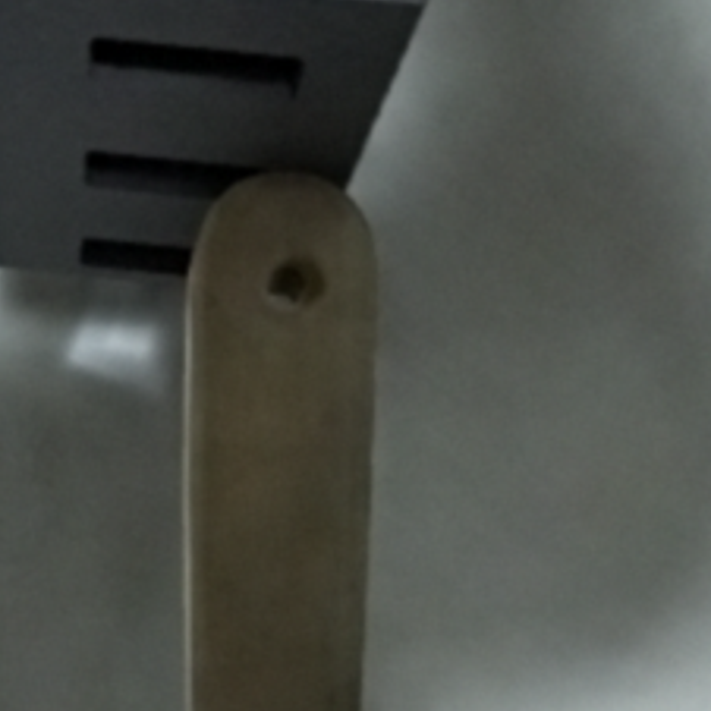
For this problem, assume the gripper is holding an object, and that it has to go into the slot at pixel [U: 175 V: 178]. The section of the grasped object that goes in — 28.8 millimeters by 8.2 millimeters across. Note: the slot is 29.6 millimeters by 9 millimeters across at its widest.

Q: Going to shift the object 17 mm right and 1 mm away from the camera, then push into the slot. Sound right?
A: No. That move goes the wrong way. Swing the object's back end 4 deg left and 4 deg toward the camera, pivoting on its leading end. Move the object 17 mm left and 1 mm away from the camera. Then slide it straight in.
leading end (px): (283, 183)
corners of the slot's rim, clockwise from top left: (84, 150), (272, 169), (261, 204), (82, 186)
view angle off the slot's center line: 55 deg
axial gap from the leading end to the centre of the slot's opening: 1 mm
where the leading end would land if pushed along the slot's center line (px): (284, 177)
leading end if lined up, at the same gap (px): (174, 184)
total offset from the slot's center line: 17 mm
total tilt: 6 deg
